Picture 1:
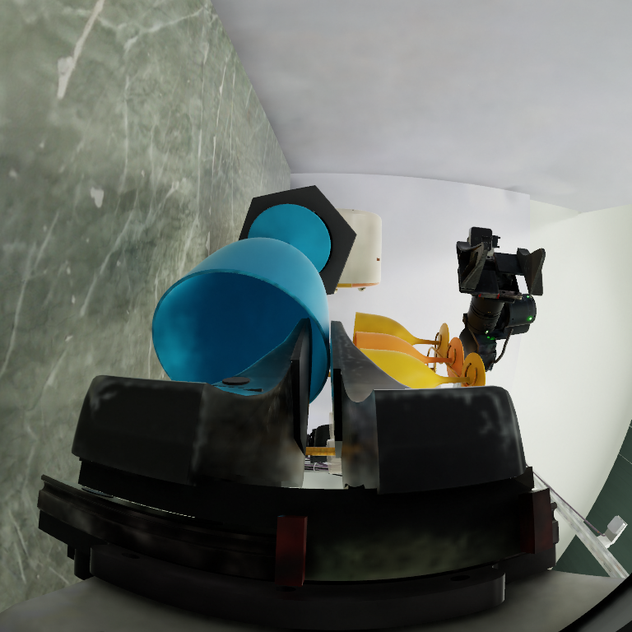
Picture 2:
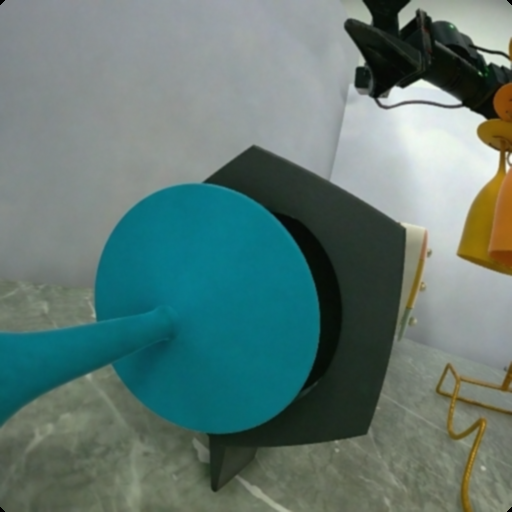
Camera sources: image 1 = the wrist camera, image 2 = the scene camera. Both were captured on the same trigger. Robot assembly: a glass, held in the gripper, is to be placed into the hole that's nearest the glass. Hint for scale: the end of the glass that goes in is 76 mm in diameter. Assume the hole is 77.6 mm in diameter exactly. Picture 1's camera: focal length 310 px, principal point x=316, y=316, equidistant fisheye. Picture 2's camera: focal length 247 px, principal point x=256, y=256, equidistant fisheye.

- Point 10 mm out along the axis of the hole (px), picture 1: x=291, y=245
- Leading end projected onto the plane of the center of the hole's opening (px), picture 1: x=291, y=244

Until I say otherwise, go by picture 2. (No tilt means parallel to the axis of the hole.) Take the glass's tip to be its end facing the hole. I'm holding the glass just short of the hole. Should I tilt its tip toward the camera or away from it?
Toward the camera.

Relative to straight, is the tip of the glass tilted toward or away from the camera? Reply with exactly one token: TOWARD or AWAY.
AWAY
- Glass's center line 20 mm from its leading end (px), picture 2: x=134, y=333

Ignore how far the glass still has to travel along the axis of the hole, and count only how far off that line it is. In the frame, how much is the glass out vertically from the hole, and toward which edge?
0.6 mm, toward the bottom edge

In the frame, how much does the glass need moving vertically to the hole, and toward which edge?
0.6 mm, toward the top edge
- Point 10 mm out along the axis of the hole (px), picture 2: x=212, y=312

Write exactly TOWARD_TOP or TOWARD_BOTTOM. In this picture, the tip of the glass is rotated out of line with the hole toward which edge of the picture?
TOWARD_TOP

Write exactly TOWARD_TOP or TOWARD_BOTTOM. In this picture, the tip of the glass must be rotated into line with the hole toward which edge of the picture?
TOWARD_BOTTOM
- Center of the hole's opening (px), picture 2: x=230, y=309
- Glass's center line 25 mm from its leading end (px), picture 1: x=284, y=253
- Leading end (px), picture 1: x=288, y=244
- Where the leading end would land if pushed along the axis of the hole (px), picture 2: x=228, y=311
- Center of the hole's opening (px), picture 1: x=292, y=245

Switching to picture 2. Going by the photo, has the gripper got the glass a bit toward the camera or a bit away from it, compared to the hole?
A bit away from the camera, 1.1 mm.

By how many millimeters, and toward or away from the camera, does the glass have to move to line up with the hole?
1.1 mm toward the camera.
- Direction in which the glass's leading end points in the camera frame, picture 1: [0.07, -0.50, 0.86]
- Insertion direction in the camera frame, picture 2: [0.50, 0.11, 0.86]
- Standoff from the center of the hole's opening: 22.5 mm
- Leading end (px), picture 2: x=181, y=317

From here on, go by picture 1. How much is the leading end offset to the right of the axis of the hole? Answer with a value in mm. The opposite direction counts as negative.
-1.1
